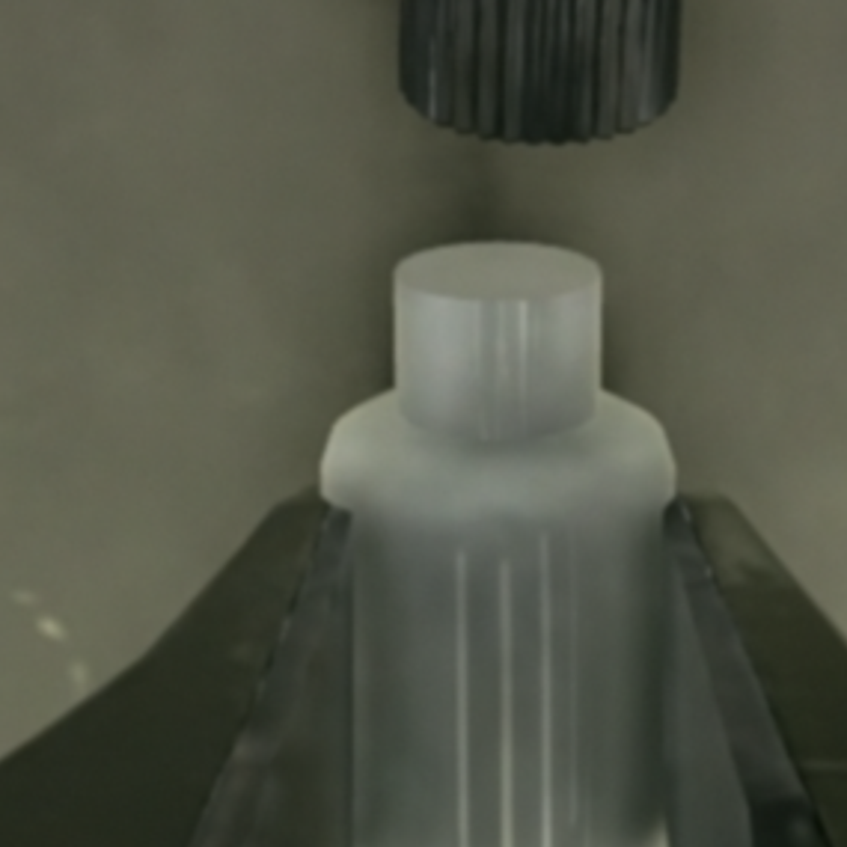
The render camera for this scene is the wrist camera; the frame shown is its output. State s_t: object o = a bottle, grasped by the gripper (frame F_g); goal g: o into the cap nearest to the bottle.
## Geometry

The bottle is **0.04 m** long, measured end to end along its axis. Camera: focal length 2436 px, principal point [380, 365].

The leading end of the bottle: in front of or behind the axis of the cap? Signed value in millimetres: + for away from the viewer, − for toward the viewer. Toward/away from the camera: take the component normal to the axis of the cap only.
-3

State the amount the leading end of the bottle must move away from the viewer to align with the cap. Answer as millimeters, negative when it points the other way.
3

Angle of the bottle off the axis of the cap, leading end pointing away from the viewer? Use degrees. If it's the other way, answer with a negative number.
12

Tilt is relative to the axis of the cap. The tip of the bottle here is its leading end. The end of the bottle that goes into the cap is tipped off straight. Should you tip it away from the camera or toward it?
toward

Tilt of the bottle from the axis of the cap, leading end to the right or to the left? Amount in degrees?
left, 1°
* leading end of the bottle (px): [497, 270]
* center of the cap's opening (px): [537, 91]
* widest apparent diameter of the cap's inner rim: 226 px
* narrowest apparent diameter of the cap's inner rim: 93 px
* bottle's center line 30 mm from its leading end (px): [497, 738]
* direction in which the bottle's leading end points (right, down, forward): [-0.01, -0.95, -0.32]
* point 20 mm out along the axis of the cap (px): [527, 394]
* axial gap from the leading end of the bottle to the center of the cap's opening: 10 mm
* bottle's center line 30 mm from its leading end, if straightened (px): [487, 684]
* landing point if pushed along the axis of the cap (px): [501, 112]
